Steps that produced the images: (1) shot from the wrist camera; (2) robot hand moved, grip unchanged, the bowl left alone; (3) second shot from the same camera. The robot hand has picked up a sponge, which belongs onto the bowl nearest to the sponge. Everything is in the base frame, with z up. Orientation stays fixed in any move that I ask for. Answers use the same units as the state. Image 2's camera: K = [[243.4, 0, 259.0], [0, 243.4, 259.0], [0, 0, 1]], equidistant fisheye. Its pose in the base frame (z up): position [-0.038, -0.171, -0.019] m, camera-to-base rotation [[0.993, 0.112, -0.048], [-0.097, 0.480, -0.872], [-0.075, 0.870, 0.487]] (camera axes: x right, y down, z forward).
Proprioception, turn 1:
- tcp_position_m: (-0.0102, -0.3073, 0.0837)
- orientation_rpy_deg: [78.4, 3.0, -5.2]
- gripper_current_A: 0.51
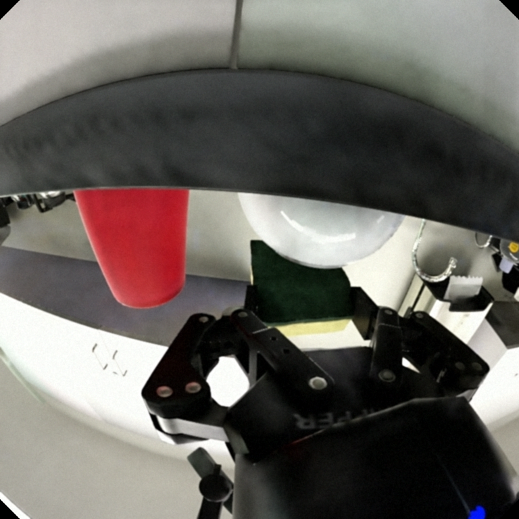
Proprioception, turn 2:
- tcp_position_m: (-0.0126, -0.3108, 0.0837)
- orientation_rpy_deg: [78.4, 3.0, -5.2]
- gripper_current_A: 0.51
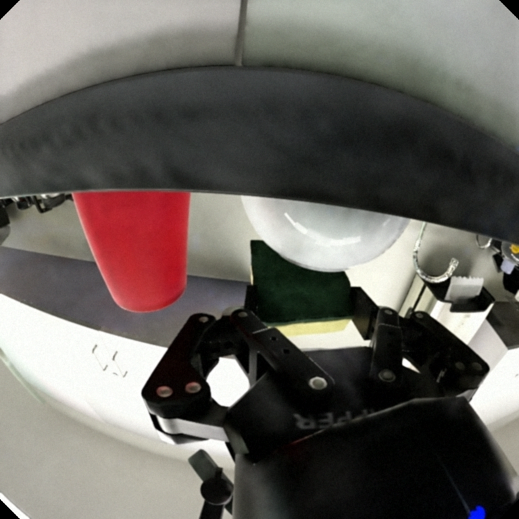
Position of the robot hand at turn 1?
(-0.0102, -0.3073, 0.0837)
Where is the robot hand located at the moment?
(-0.0126, -0.3108, 0.0837)
